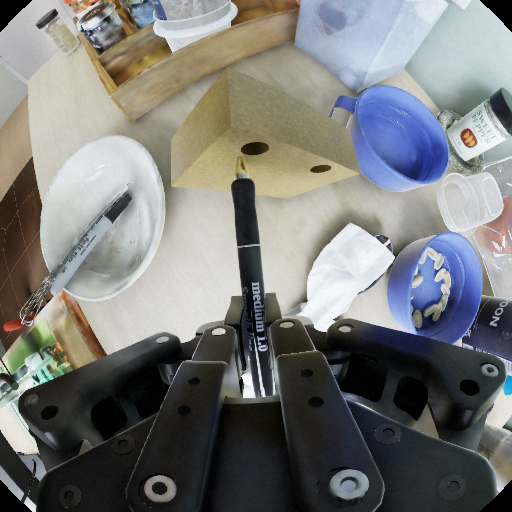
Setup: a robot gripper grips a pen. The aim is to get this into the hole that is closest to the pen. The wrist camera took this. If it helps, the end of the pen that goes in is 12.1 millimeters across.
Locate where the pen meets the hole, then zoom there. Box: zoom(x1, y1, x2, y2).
zoom(180, 110, 310, 240)
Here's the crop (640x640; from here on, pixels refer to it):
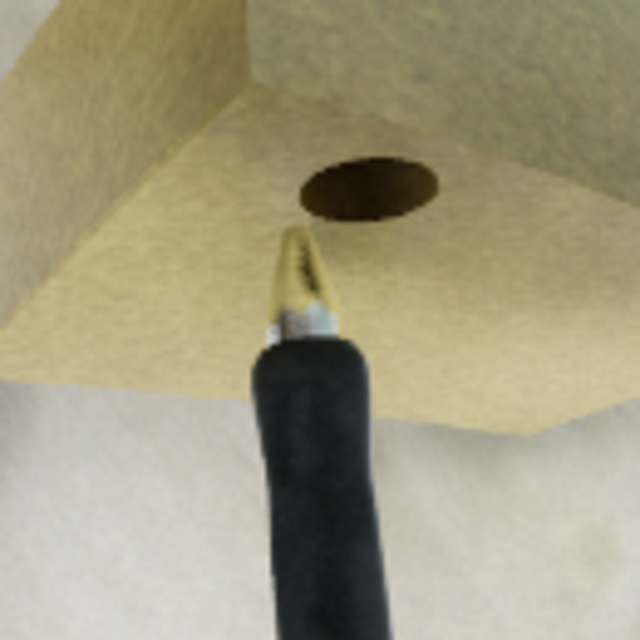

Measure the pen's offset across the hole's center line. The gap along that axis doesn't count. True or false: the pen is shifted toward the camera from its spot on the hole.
False

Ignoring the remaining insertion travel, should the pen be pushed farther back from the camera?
No.

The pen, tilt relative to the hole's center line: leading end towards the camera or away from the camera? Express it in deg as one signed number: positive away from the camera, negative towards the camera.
-1.1

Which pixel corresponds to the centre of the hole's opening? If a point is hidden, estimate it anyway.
x=369, y=191

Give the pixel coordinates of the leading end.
x=296, y=229

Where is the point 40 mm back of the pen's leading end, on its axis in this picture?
x=331, y=604

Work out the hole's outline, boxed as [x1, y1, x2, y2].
[298, 157, 439, 222]

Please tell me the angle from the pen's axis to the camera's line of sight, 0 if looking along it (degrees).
65.0°

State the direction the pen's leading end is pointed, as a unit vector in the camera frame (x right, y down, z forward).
[-0.10, -1.00, 0.01]

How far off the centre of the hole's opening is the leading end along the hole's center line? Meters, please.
0.0002 m

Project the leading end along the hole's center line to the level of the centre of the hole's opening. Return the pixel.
x=296, y=228

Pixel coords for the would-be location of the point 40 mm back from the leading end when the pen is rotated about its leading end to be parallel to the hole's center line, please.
x=331, y=603
